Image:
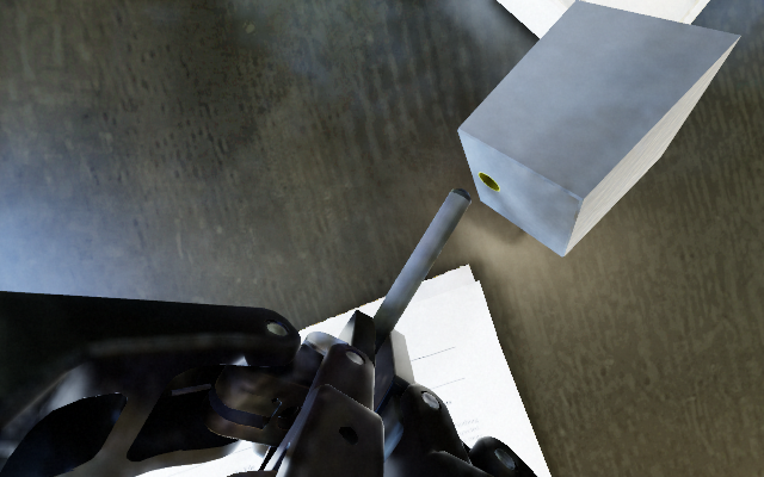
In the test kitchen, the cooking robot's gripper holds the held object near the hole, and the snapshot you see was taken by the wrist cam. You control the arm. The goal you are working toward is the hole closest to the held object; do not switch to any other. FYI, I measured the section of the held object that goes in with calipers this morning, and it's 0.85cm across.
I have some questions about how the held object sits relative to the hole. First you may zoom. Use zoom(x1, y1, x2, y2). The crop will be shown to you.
zoom(420, 140, 540, 260)
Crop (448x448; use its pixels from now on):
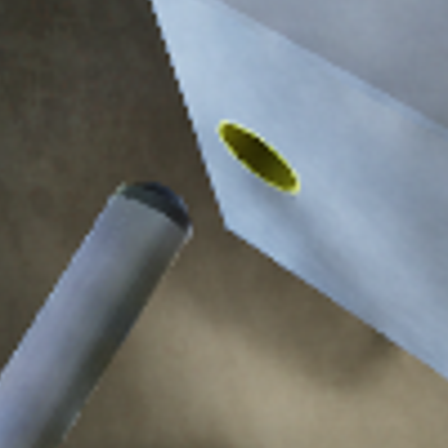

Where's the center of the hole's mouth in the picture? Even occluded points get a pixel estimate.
(258, 157)

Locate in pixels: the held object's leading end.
(167, 188)

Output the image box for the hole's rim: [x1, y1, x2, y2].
[220, 124, 297, 190]

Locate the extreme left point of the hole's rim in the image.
(221, 126)

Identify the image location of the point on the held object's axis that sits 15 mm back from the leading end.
(88, 316)

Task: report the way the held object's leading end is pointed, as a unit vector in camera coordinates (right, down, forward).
[0.53, -0.85, 0.05]

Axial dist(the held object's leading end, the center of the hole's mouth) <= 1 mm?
no

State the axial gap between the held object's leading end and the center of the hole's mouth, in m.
0.008 m

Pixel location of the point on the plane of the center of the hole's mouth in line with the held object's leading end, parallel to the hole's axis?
(224, 128)

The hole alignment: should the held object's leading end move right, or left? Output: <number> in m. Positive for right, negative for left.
0.004

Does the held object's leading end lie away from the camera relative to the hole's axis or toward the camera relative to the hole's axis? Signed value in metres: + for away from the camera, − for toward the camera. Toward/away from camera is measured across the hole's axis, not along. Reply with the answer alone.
0.000

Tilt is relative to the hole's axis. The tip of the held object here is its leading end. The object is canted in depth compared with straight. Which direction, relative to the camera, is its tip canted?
Away from the camera

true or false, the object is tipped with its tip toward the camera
false

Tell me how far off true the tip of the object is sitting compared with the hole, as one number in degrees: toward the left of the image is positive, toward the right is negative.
11°

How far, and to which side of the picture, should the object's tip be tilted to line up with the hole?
11° to the right
